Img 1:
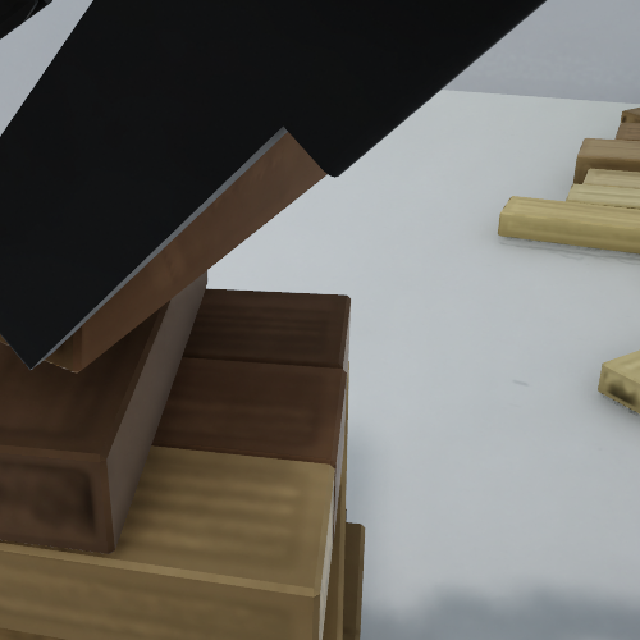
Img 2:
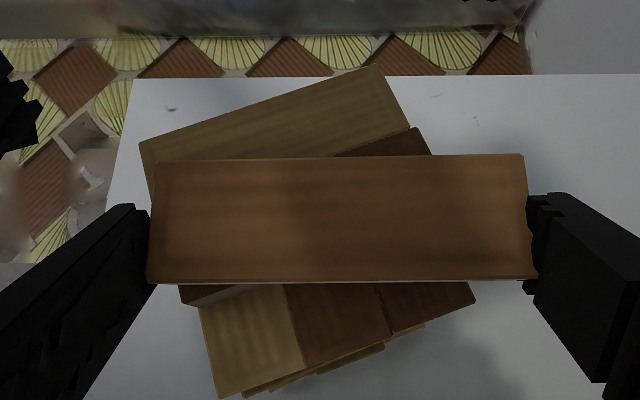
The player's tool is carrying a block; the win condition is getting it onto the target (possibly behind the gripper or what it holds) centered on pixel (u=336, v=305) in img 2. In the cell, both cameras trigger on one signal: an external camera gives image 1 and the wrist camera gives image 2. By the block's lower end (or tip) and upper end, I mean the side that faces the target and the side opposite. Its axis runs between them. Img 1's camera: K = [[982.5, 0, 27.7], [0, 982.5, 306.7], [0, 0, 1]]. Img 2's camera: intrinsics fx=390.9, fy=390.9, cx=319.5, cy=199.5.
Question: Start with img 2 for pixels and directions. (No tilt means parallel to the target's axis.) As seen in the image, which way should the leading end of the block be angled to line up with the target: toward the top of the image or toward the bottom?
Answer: bottom

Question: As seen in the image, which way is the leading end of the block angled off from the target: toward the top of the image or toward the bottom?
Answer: top

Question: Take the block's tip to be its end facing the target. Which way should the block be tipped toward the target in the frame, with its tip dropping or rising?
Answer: dropping

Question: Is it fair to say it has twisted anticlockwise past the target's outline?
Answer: No

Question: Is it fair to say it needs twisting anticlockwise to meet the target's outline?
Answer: Yes

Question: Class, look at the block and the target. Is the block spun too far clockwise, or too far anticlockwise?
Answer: clockwise

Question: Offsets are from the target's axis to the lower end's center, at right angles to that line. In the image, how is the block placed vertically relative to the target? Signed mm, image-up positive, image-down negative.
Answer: +13.5 mm

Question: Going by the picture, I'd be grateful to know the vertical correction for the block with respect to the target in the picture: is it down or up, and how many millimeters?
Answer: Down, 13.5 mm

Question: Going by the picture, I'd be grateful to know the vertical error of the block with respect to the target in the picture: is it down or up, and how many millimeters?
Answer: Up, 13.5 mm
